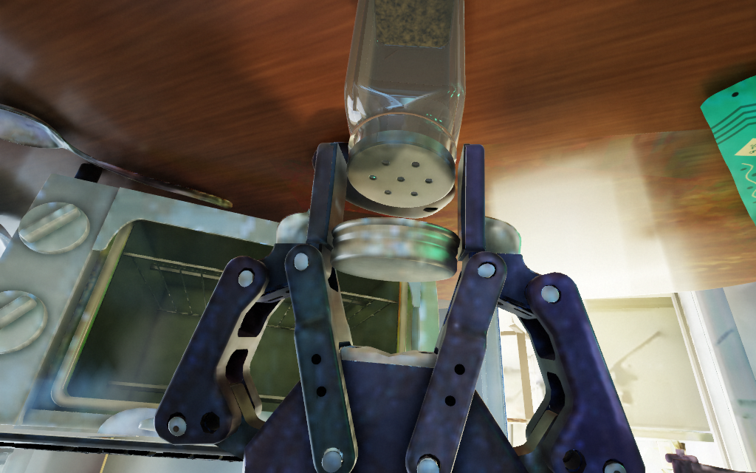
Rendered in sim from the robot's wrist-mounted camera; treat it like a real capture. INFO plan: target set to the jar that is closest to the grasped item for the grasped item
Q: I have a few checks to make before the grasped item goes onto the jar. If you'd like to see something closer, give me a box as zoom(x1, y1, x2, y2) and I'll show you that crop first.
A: zoom(250, 100, 470, 320)
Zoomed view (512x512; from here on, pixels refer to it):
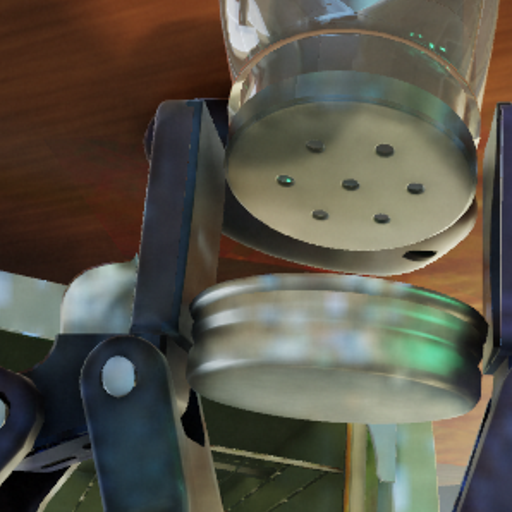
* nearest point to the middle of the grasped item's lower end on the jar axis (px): (343,315)

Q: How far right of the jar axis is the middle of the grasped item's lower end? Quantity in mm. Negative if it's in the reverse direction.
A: 0

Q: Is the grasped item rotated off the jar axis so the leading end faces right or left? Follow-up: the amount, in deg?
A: 0°

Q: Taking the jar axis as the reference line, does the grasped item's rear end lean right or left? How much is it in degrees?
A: 0°
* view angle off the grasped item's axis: 74°

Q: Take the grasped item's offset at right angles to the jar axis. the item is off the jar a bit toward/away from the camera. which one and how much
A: away, 2 mm

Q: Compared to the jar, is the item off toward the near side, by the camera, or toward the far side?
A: Toward the far side, 2 mm.
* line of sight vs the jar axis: 55°
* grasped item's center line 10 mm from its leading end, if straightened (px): (337,382)

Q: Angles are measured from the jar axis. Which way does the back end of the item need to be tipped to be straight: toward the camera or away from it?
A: The back end needs to be tipped toward the camera.

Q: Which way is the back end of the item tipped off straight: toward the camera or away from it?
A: The back end is tipped away from the camera.
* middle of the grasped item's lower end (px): (340,322)
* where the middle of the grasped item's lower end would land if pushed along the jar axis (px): (346,194)
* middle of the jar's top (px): (349,186)
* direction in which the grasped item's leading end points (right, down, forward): [0.06, -0.96, 0.27]
